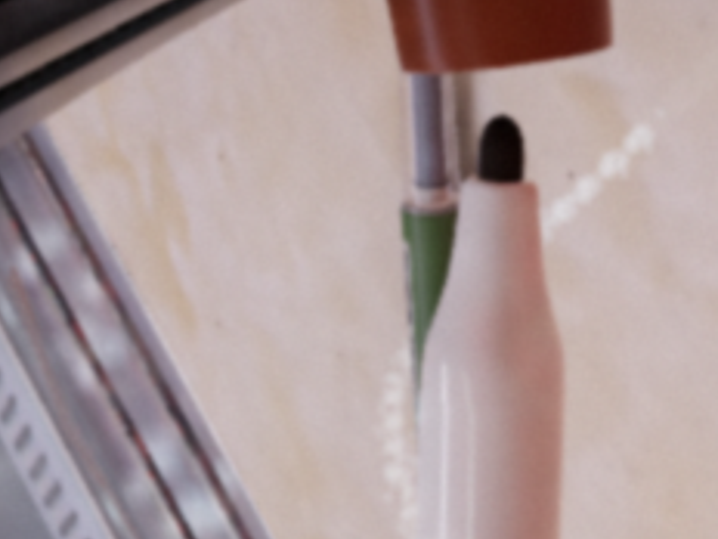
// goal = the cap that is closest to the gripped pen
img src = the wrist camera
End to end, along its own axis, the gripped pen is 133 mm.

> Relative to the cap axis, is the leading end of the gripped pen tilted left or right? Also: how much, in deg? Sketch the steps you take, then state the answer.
Leading end at (502, 114)
20 mm back along its center line: (490, 467)
If it were straight, that would be at (549, 464)
The difference has a component of 58.9 px left
At about 17.41 px/mm, that's 58.9 / 17.41 = 3.4 mm
Its tail end leans asin(3.4 / 20) = 10° that way, so its leading end points right
So: right, 10°
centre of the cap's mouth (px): (508, 59)
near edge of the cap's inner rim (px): (509, 66)
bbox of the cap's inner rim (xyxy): [415, 46, 601, 73]
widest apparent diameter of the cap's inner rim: 187 px
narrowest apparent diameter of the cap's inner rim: 13 px
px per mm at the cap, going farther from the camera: 1.4
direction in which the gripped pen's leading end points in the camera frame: [0.05, -0.95, -0.30]
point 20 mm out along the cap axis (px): (557, 431)
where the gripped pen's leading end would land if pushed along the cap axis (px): (495, 57)
